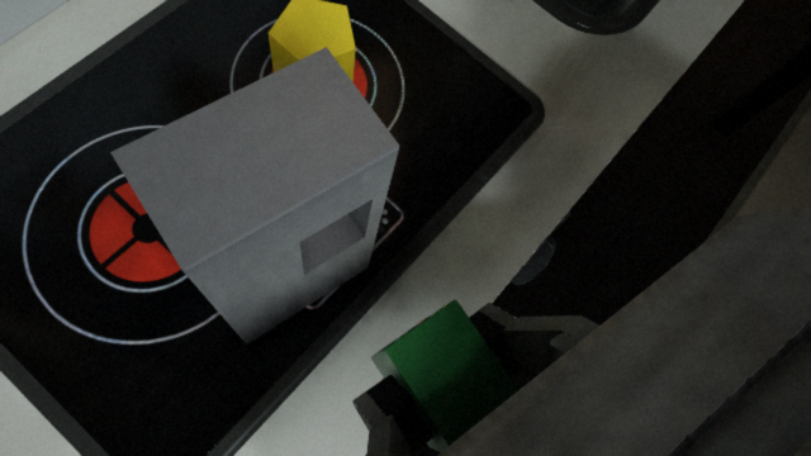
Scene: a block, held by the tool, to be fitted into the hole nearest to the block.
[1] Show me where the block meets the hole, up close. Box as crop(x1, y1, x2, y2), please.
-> crop(260, 106, 610, 456)
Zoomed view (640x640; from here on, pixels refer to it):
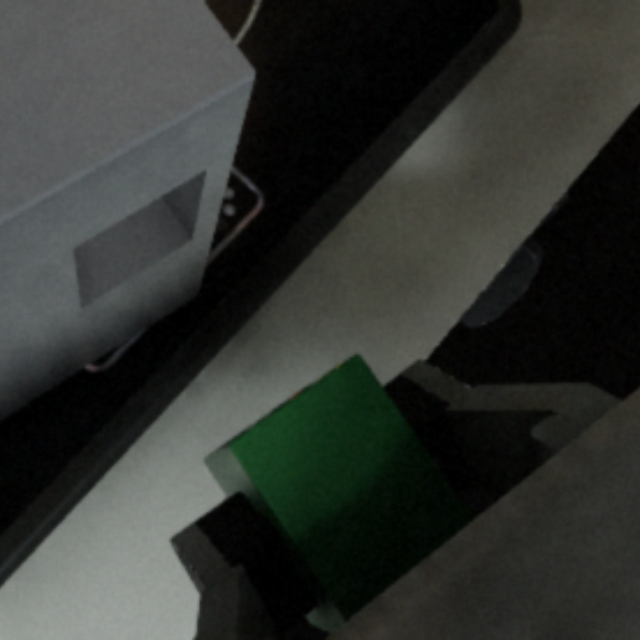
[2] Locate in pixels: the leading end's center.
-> (274, 409)
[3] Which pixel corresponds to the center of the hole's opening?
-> (139, 243)
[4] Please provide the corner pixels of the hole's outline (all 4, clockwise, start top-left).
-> (73, 248), (207, 169), (192, 240), (81, 308)
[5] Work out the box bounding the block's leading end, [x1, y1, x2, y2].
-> [201, 351, 359, 459]
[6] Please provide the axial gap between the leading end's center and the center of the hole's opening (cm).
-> 3.99
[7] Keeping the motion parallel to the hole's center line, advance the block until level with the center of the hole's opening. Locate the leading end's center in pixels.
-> (150, 229)
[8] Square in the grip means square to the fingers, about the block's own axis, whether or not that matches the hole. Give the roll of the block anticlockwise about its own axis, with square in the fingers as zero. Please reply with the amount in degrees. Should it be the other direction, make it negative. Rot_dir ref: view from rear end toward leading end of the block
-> 0.7
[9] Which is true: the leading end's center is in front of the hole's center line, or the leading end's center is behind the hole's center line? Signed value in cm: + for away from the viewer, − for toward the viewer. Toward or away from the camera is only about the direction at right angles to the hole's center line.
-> -0.42
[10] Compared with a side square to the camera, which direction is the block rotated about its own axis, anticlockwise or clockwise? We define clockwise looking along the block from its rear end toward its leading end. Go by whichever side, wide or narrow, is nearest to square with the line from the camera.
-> clockwise
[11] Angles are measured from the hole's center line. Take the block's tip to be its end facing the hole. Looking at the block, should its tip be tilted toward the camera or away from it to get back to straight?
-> away
